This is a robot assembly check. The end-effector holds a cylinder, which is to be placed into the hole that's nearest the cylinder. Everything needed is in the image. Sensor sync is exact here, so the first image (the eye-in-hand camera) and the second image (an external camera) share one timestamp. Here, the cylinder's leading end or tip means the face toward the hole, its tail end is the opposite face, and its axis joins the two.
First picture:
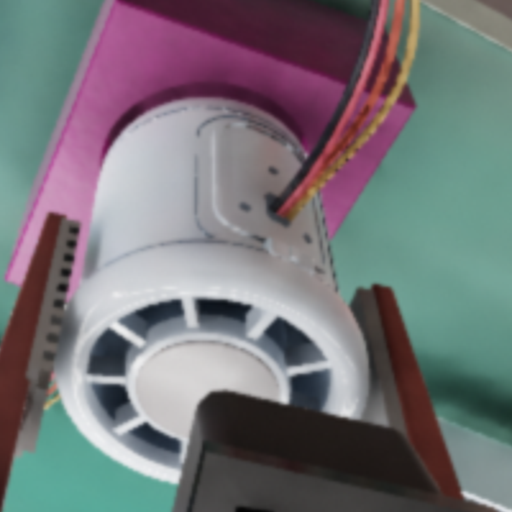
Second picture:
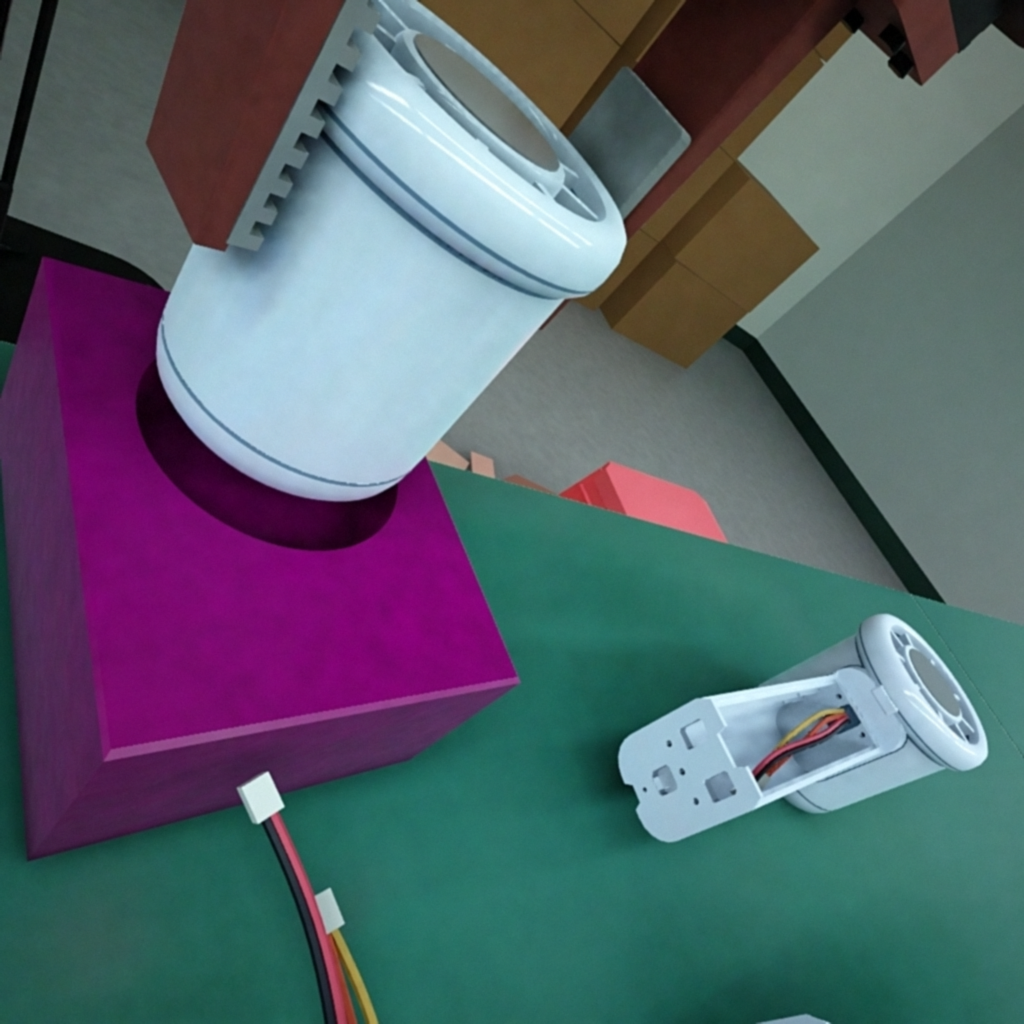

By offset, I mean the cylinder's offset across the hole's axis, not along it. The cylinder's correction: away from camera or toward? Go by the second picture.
Toward the camera.
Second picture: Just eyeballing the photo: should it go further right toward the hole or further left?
It should go further right.
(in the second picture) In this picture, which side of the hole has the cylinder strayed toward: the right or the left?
It has strayed toward the left.
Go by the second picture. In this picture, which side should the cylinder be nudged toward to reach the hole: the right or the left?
It should be nudged toward the right.
